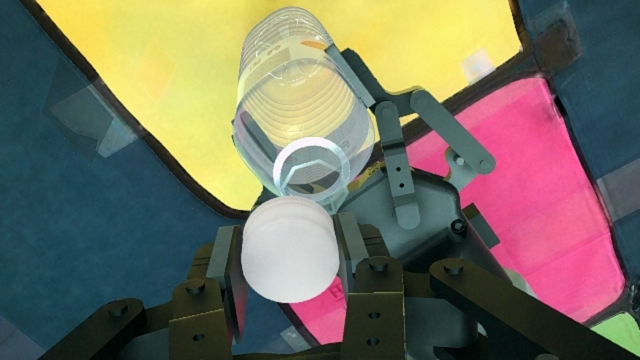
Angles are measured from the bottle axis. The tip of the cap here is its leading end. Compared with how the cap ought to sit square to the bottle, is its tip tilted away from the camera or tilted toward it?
Away from the camera

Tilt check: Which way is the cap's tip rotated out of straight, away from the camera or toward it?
The tip is rotated 4.4° away from the camera.

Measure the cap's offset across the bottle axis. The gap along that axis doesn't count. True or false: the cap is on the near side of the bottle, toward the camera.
False

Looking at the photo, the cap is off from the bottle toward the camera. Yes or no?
No

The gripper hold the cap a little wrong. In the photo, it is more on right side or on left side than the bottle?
Left side

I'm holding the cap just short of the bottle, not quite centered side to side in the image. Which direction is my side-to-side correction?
Rightward.

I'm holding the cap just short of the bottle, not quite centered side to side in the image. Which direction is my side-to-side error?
Leftward.
